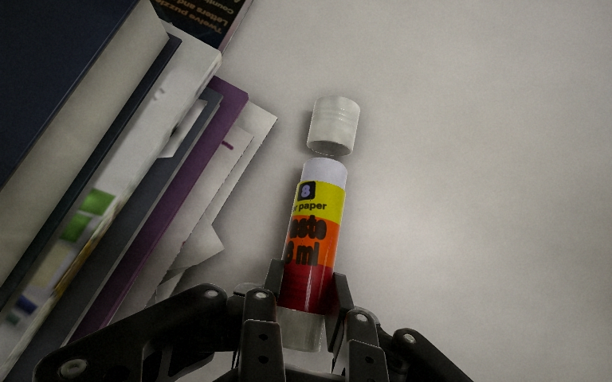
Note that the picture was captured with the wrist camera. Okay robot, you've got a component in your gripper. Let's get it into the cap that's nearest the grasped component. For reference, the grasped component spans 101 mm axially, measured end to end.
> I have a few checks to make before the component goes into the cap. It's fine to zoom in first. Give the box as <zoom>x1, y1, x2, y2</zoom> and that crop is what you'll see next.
<zoom>210, 70, 470, 330</zoom>
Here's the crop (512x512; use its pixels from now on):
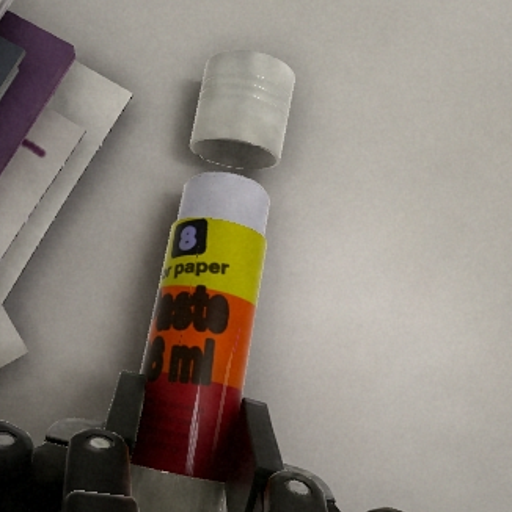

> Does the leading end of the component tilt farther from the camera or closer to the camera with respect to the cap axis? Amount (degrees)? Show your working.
If it were straight, the component would be seen about 75° from end-on
It's seen about 67° from end-on
Its rear end leans 75 - 67 = 8° closer to the camera, so its leading end points farther from the camera
=> farther, 8 degrees

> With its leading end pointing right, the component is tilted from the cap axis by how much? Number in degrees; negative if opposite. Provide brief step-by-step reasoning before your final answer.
Leading end at [228, 188]
50 mm back along its center line: [198, 346]
If it were straight, that would be at [197, 348]
The difference has a component of 0.5 px right
At about 3.44 px/mm, that's 0.5 / 3.44 = 0.1 mm
Its rear end leans asin(0.1 / 50) = 0° that way
=> 0

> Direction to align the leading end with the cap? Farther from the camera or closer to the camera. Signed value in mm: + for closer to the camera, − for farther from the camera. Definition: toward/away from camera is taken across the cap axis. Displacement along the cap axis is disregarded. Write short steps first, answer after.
Leading end at [228, 188], cap at [234, 154]
Gap along the axis ≈ 11.8 mm
Pushed straight in, it lands at [234, 152]
Its miss has a component of 2.4 px closer to the camera
Scale that way ≈ 0.99 px/mm
Offset = 2.4 / 0.99 = 2.4 mm
=> -2.4
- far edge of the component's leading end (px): [225, 202]
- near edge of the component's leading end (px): [231, 171]
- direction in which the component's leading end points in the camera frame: [0.19, -0.93, 0.31]
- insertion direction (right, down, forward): [0.19, -0.97, 0.17]
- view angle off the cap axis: 72 degrees
